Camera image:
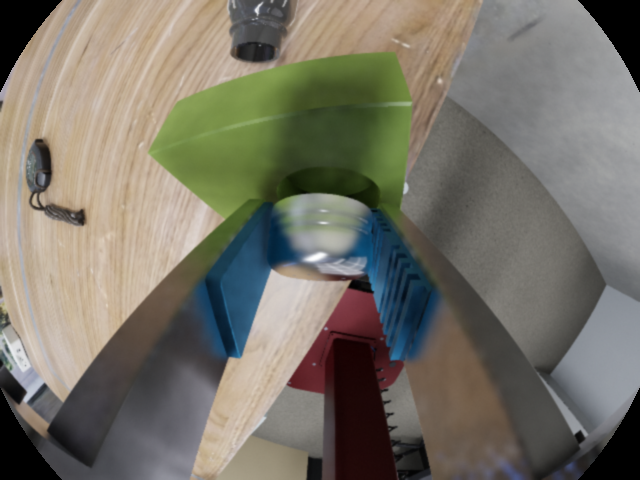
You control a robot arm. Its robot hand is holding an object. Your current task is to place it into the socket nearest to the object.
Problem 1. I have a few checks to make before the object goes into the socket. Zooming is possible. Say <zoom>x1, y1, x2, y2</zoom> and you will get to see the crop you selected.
<zoom>230, 110, 440, 320</zoom>
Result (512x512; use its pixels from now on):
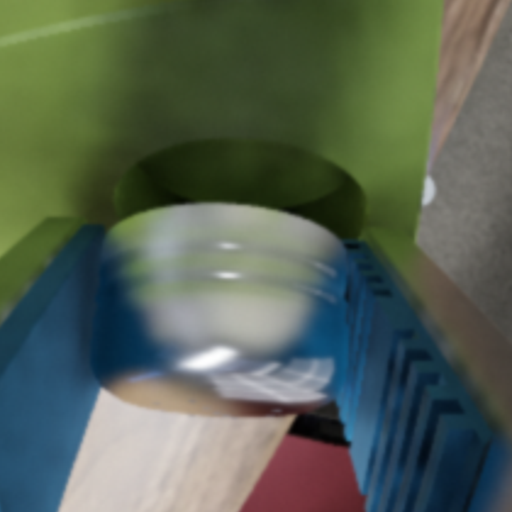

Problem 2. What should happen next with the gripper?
Swing the object's tail end 5° toward the camera, pivoting on its leading end. Move the object 2.0 mm right and 3.4 mm away from the camera. Then push it straight in.
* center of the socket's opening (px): (241, 216)
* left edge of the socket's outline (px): (114, 209)
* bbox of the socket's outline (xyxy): [114, 137, 369, 271]
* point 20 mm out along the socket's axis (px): (233, 344)
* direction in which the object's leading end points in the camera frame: [0.05, -0.96, 0.27]
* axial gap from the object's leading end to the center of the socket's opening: 8.9 mm
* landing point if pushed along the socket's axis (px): (228, 204)
